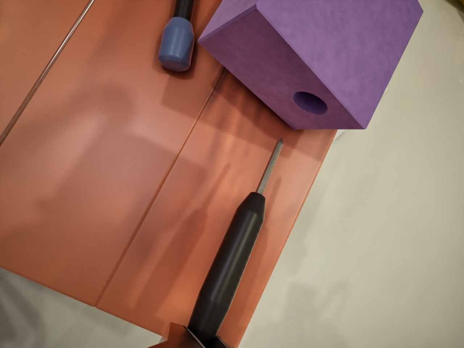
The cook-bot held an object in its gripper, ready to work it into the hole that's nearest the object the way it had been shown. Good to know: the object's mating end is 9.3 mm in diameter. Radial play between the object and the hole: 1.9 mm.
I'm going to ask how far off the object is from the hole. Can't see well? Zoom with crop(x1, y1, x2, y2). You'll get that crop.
crop(160, 50, 380, 270)
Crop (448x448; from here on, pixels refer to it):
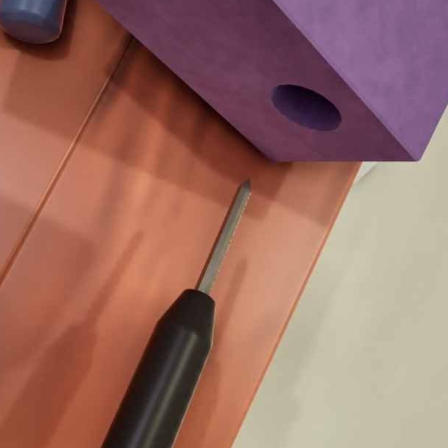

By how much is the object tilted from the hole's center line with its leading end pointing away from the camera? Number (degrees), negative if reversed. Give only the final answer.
10

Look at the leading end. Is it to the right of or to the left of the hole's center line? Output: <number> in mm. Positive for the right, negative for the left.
-2.8

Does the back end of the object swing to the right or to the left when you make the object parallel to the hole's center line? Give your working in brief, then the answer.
Leading end at (249, 177)
30 mm back along its center line: (181, 340)
If it were straight, that would be at (164, 336)
The difference has a component of 17.1 px to the right
At about 6.46 px/mm, that's 17.1 / 6.46 = 2.6 mm
Its back end leans asin(2.6 / 30) = 5° that way, so its leading end points to the left
Answer: left

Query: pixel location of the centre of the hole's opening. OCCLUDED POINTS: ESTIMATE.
(305, 108)

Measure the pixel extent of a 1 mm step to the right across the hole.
5.8

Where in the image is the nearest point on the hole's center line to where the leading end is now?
(263, 187)

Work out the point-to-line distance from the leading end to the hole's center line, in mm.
3.0

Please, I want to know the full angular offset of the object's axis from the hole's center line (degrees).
11
